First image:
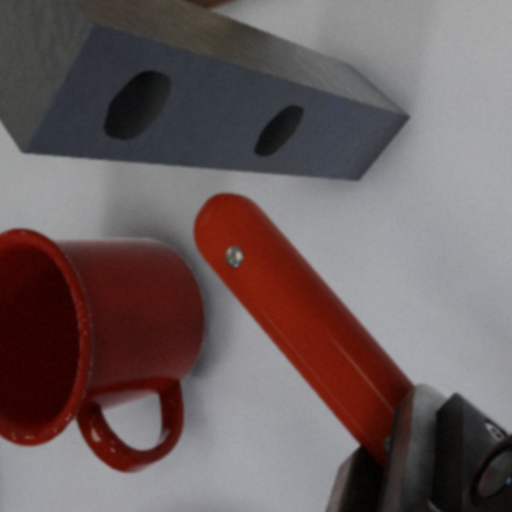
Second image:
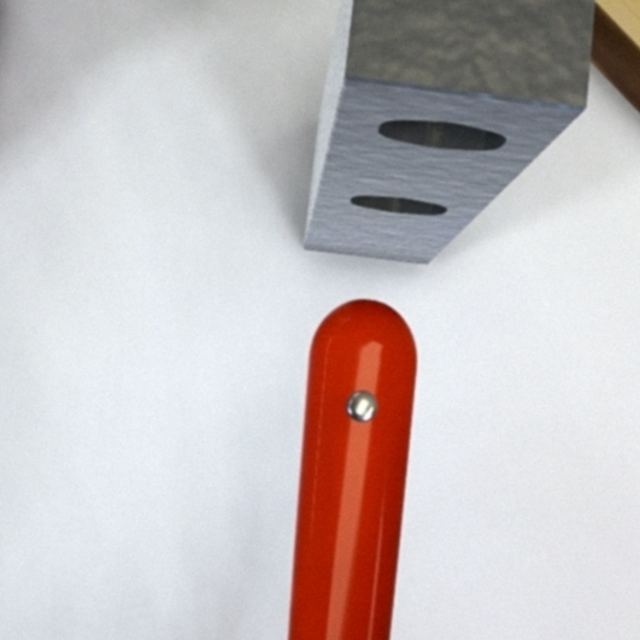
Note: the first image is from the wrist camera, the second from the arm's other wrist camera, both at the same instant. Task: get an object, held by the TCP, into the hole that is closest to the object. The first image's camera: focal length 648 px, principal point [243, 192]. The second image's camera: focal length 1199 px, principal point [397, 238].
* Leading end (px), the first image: [207, 204]
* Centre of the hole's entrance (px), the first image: [137, 106]
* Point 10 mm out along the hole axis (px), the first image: [159, 132]
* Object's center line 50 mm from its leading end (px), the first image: [347, 366]
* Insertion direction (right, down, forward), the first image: [-0.59, -0.66, 0.46]
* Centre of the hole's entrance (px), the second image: [441, 135]
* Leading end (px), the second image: [368, 299]
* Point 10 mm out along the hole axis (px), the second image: [435, 197]
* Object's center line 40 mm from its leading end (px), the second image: [345, 551]
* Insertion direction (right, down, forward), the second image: [0.10, -0.98, 0.17]
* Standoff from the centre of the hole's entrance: 26.2 mm
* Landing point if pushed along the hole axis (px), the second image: [385, 143]
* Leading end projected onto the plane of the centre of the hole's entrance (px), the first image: [150, 136]

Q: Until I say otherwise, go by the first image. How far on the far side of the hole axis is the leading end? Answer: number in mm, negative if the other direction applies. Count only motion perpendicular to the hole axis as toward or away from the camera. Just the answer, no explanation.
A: 12.5

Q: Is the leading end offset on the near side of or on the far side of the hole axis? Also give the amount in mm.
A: Far side, 12.5 mm

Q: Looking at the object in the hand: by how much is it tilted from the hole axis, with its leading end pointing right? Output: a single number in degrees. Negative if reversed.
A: -1.0

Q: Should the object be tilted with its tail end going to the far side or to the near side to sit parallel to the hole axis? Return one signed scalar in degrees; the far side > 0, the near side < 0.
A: 0.6

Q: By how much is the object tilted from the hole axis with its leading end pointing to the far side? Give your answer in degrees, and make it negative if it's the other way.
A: 0.6

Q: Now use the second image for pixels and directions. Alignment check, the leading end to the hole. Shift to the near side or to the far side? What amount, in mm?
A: Near side, 8.9 mm

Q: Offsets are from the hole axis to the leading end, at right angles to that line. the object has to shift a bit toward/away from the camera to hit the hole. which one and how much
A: toward, 8.9 mm
